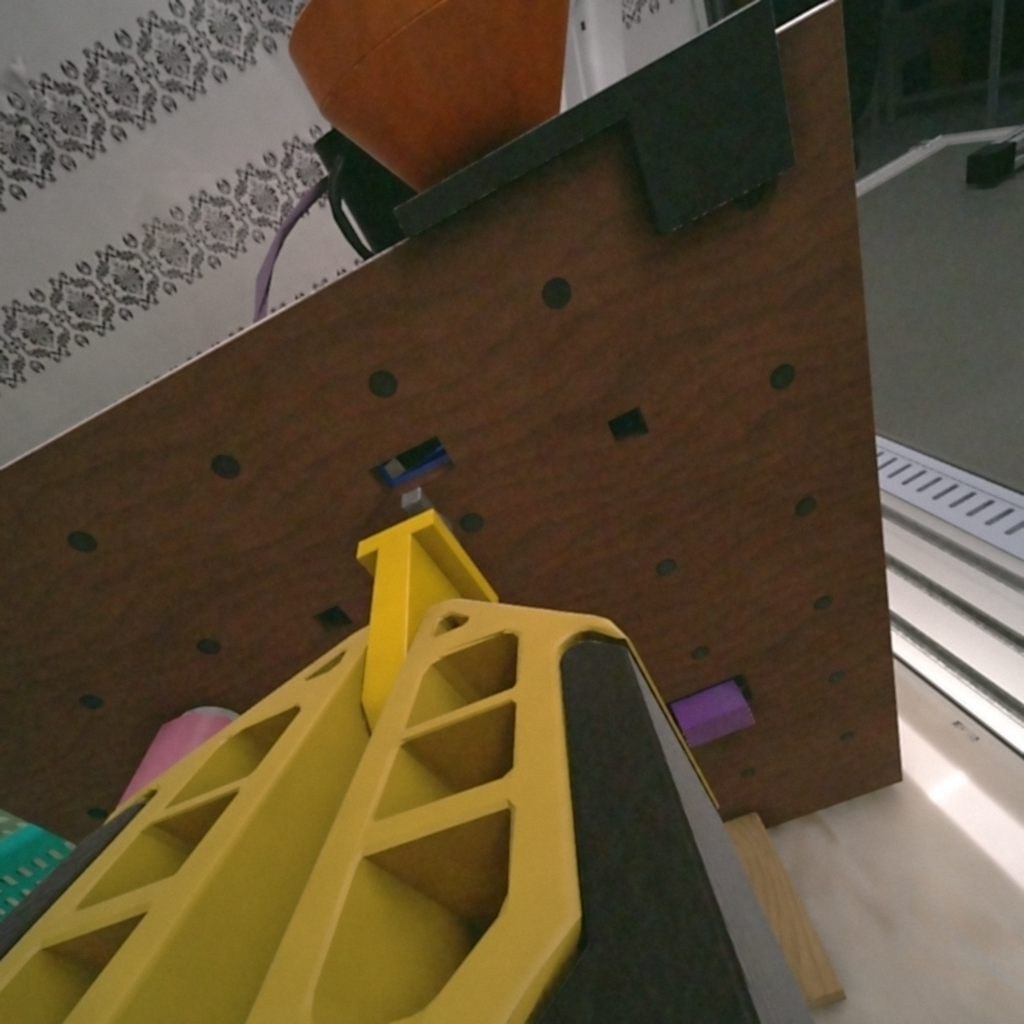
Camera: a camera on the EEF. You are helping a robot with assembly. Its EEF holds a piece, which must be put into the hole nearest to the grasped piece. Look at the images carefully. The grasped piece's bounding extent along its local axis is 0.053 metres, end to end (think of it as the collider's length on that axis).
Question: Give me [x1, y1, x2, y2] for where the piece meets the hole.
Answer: [290, 370, 570, 650]
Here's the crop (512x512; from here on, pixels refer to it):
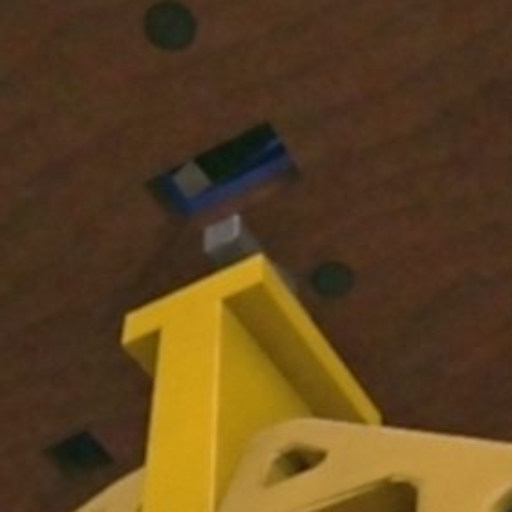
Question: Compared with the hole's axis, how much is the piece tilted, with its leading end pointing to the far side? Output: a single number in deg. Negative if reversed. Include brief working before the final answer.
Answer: If it were straight, the piece would be seen about 33° from end-on
It's seen about 38° from end-on
Its tail end leans 38 - 33 = 5° to the far side, so its leading end points to the near side
Answer: -5
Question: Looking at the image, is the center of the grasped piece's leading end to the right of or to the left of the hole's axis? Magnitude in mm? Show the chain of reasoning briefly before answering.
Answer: Leading end at (259, 273), hole at (223, 181)
Gap along the axis ≈ 21.9 mm
Pushed straight in, it lands at (260, 179)
Its miss has a component of 36.8 px right
Scale that way ≈ 8.03 px/mm
Offset = 36.8 / 8.03 = 4.6 mm
Answer: right, 4.6 mm
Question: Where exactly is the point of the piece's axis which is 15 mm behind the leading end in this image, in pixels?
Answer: (260, 369)
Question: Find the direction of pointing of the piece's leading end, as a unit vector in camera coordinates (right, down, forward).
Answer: [-0.12, -0.60, 0.79]
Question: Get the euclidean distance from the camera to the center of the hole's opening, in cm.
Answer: 12.5 cm
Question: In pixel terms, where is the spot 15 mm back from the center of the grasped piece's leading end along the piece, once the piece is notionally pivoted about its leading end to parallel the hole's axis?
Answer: (258, 358)
